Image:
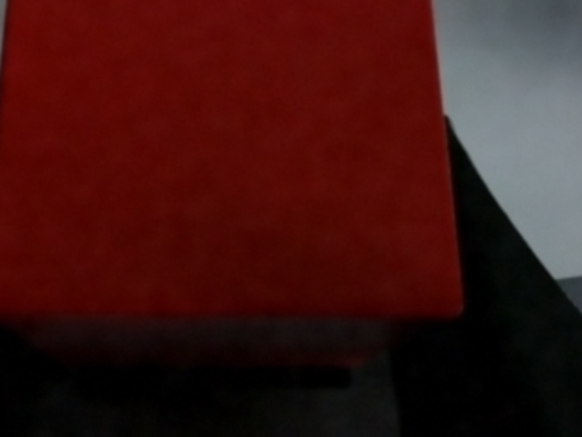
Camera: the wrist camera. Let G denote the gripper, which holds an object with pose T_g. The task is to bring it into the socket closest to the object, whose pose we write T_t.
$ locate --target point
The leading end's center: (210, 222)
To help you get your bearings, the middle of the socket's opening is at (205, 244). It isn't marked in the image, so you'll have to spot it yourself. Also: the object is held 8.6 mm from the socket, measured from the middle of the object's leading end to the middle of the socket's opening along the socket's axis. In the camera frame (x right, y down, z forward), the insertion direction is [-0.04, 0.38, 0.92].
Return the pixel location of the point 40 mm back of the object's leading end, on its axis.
(216, 123)
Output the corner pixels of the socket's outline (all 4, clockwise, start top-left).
(78, 118), (337, 127), (351, 389), (51, 381)
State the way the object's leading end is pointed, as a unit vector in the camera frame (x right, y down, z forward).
[-0.03, 0.30, 0.95]
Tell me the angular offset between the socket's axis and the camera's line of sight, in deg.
21°
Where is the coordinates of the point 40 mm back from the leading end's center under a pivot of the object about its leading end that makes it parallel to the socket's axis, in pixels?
(221, 97)
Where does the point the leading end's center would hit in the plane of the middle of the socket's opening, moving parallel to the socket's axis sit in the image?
(208, 240)
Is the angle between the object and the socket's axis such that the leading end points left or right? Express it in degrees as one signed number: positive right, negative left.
1
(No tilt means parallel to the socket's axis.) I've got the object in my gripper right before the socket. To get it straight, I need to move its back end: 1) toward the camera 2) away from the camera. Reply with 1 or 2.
2
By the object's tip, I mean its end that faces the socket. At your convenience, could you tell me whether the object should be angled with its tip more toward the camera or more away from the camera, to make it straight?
Toward
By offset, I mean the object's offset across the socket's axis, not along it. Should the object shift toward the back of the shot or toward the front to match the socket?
Toward the front
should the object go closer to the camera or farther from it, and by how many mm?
closer to the camera, 0.8 mm
